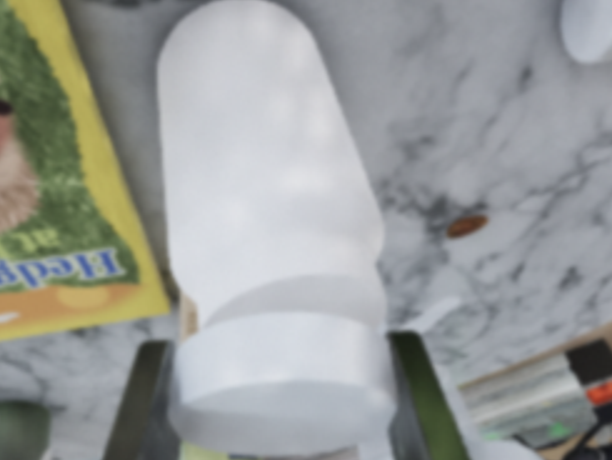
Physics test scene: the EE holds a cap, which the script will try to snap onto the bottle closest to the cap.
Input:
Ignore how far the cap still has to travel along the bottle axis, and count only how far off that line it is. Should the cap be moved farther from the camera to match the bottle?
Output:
No

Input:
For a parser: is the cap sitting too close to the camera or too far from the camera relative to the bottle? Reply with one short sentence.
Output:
It is too far from the camera.

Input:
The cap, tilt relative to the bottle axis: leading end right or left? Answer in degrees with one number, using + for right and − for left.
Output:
8
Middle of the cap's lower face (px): (283, 366)
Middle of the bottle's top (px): (295, 328)
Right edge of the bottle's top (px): (388, 309)
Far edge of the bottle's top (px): (302, 366)
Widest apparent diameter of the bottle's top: 191 px
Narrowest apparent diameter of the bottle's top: 90 px
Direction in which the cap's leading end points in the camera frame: [-0.05, -0.82, 0.57]
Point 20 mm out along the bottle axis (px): (315, 418)
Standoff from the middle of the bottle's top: 6.1 mm
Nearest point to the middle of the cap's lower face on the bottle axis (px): (301, 354)
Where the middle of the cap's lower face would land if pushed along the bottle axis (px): (278, 341)
